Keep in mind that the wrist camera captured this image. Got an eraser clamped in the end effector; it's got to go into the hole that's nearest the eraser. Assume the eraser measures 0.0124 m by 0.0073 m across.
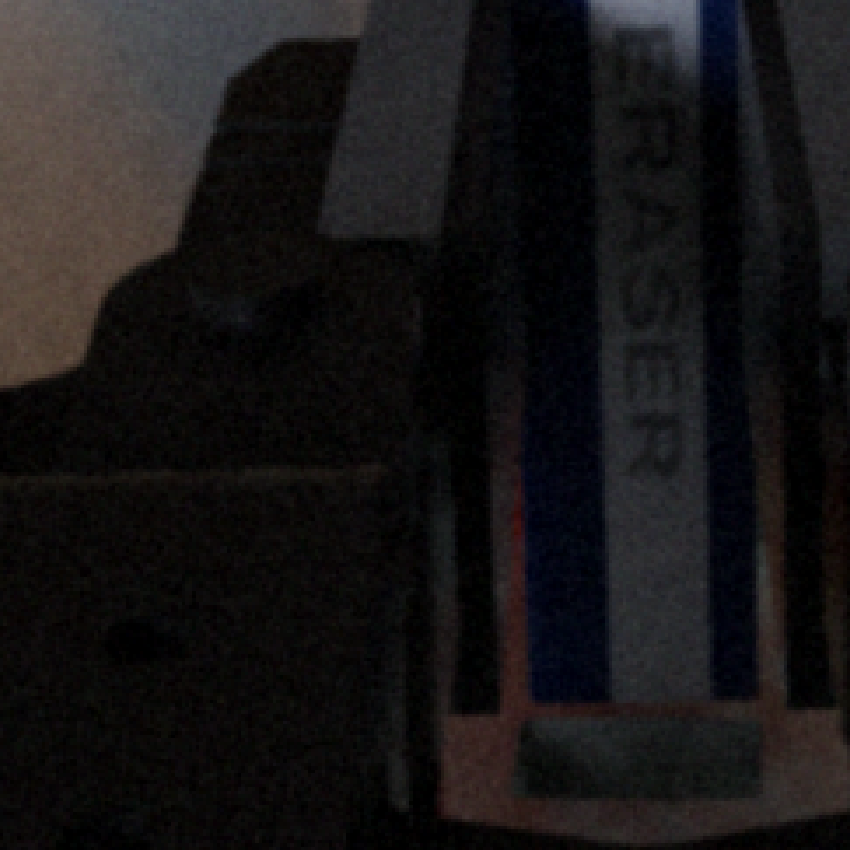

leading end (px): (642, 664)
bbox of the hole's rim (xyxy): [508, 717, 761, 800]
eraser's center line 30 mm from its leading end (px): (629, 183)
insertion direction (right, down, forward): [0.04, 0.97, 0.22]
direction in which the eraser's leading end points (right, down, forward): [0.04, 0.93, 0.37]
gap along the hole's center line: 3 mm
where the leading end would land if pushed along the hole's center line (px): (644, 718)
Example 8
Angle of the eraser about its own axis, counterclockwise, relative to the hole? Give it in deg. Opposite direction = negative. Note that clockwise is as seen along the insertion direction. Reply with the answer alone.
3.7
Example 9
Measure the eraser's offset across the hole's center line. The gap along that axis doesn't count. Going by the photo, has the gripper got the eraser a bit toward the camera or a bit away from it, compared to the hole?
A bit away from the camera, 4 mm.
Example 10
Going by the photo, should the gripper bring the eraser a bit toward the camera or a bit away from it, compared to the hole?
A bit toward the camera, 4 mm.
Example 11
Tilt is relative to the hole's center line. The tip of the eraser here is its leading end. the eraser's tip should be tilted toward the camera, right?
yes
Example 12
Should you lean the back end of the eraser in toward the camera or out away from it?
away
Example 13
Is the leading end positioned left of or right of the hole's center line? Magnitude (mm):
0 mm
